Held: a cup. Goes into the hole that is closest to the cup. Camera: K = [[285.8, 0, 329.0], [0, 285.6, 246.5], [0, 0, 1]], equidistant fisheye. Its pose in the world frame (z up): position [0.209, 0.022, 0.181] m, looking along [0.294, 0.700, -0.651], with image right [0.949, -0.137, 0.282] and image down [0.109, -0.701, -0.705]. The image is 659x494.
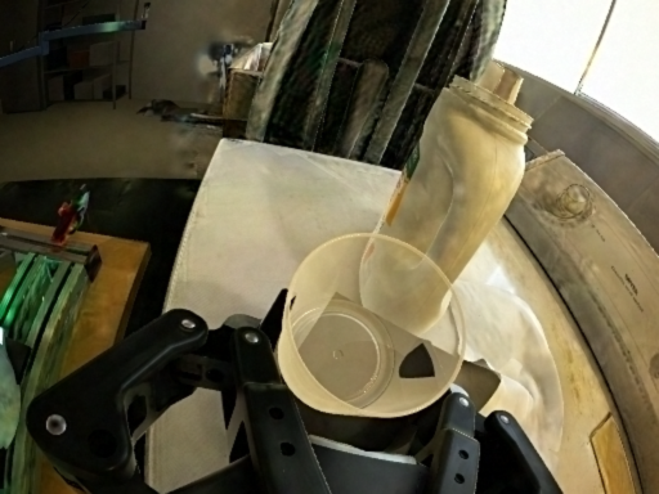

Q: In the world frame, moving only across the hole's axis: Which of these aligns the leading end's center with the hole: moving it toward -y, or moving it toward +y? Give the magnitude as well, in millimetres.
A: 20 mm -y

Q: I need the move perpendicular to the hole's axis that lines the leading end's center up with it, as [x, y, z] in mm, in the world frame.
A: [19.9, -20.0, 0.0]

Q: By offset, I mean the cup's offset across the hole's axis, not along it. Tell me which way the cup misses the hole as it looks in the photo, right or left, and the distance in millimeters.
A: Left, 23 millimeters

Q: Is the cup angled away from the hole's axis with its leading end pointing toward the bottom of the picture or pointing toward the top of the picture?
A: Up

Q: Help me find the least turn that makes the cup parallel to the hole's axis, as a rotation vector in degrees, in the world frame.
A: [-12, 4, 0]

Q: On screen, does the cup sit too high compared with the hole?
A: Yes

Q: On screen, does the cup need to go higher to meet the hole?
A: No

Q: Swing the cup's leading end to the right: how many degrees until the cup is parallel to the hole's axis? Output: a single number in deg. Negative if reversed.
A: -2

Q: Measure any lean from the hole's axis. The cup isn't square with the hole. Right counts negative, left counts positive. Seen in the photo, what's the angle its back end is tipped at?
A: 2°

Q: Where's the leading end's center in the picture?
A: (337, 355)

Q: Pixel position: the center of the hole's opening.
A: (374, 394)

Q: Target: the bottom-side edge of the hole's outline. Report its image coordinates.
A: (378, 453)

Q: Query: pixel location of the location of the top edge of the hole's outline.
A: (369, 341)

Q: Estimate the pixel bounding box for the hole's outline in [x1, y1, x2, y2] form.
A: [313, 340, 426, 453]

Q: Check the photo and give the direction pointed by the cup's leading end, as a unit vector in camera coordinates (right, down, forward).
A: [-0.25, 0.55, 0.80]

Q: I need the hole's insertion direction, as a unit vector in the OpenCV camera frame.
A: [-0.28, 0.70, 0.65]

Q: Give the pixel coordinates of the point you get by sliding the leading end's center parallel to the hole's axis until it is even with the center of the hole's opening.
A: (332, 361)
